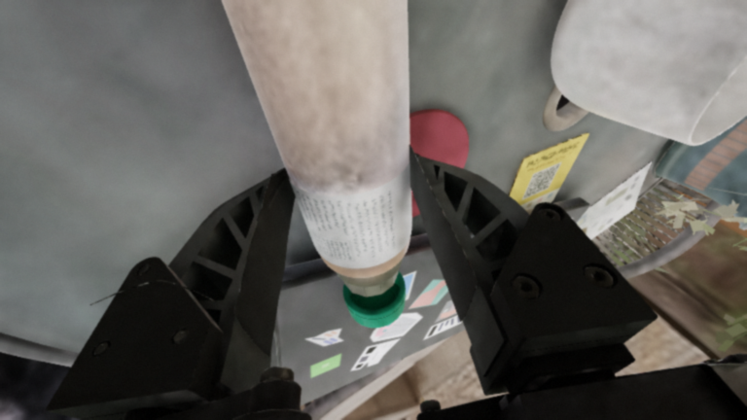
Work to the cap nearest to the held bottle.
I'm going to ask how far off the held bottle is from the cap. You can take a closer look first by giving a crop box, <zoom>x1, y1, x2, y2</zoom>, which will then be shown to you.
<zoom>270, 80, 600, 410</zoom>
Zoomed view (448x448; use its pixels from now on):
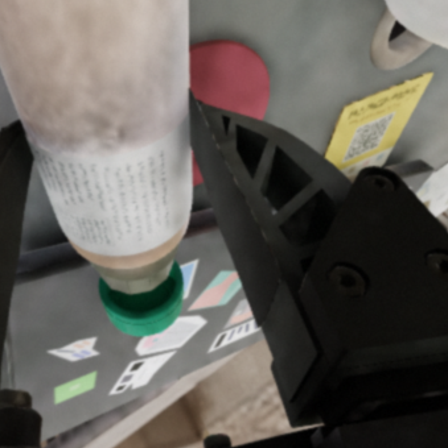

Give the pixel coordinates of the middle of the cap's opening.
x=140, y=279

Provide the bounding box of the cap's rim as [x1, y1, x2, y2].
[105, 251, 176, 312]

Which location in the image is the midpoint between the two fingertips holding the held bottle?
x=105, y=98

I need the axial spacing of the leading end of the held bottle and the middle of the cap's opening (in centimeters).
1.14 cm

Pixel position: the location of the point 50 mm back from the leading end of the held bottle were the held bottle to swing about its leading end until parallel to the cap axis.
x=120, y=178

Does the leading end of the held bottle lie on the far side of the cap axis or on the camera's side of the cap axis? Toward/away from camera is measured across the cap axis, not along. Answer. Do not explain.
Far side

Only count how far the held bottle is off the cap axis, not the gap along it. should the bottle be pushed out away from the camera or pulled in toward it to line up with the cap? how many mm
pulled in toward the camera, 2.9 mm

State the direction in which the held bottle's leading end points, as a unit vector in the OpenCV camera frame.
[0.11, 0.74, 0.67]

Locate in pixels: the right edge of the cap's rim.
x=175, y=273

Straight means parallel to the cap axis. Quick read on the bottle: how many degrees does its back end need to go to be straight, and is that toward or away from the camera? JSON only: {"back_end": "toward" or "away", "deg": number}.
{"back_end": "away", "deg": 3}

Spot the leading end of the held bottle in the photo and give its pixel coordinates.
x=135, y=260

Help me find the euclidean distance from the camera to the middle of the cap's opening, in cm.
18.9 cm

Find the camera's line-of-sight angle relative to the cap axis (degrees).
36 degrees

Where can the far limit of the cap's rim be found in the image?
x=135, y=252

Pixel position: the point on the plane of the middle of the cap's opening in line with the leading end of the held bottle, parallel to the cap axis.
x=138, y=275

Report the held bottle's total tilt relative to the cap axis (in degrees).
3 degrees
